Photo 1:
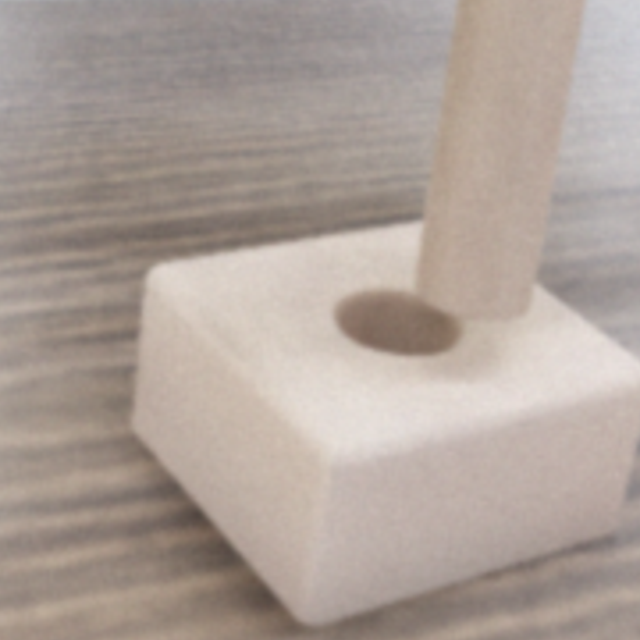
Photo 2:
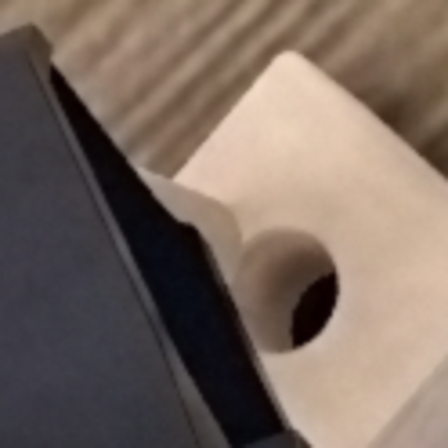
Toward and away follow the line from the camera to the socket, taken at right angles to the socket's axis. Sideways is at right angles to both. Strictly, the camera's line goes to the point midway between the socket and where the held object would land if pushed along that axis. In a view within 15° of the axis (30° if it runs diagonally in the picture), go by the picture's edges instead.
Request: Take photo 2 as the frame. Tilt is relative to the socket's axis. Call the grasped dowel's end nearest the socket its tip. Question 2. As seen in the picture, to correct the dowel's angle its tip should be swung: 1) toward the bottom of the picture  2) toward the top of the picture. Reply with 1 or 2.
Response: 1
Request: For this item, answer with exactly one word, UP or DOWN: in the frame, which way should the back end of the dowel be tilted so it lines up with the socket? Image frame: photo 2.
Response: UP
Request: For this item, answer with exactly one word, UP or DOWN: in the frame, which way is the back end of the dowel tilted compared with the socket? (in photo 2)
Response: DOWN
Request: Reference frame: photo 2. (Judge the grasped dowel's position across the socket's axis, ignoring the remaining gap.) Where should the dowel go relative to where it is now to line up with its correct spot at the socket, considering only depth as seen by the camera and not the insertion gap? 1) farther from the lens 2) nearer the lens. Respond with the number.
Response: 2
